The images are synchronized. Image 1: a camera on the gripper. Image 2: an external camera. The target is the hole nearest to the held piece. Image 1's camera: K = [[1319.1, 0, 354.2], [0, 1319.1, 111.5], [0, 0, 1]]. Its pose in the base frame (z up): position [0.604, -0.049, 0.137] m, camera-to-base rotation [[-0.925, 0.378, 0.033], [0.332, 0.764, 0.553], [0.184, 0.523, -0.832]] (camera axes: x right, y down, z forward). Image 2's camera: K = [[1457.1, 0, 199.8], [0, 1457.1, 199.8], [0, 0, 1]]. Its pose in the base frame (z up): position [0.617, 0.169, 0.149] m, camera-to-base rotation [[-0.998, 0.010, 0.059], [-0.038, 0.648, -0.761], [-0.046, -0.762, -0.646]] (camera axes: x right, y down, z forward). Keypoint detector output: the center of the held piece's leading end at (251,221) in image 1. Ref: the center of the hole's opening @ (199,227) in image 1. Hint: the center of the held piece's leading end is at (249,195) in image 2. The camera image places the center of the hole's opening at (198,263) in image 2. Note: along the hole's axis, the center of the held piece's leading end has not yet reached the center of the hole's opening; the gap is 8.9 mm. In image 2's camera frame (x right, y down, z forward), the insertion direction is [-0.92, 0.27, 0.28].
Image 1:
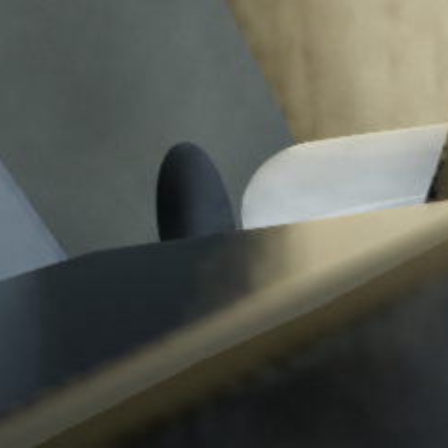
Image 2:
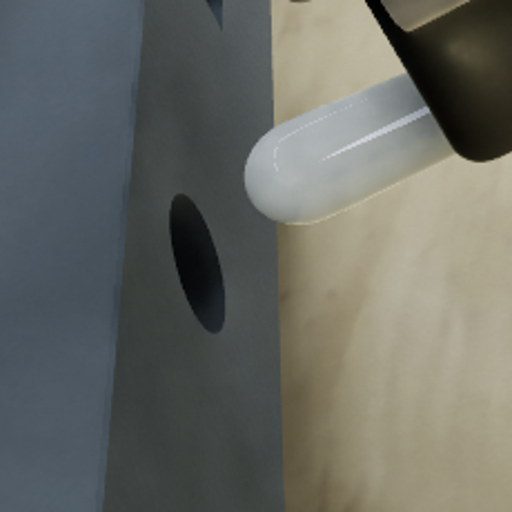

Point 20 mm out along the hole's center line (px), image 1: (374,199)
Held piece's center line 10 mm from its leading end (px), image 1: (338,207)
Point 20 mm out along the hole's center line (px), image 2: (347,220)
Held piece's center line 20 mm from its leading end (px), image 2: (394,128)
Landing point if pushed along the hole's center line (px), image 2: (184,214)
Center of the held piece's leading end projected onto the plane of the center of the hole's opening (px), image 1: (171,234)
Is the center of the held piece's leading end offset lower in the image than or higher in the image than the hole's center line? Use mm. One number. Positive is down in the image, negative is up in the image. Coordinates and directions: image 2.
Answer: -6
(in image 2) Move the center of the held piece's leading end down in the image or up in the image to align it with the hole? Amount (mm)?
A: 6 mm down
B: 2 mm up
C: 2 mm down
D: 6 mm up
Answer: A
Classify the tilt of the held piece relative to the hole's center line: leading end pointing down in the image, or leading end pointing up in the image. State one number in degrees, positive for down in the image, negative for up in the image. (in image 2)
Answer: 8
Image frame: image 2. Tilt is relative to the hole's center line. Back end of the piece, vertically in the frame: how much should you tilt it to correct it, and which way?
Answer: 8°, down
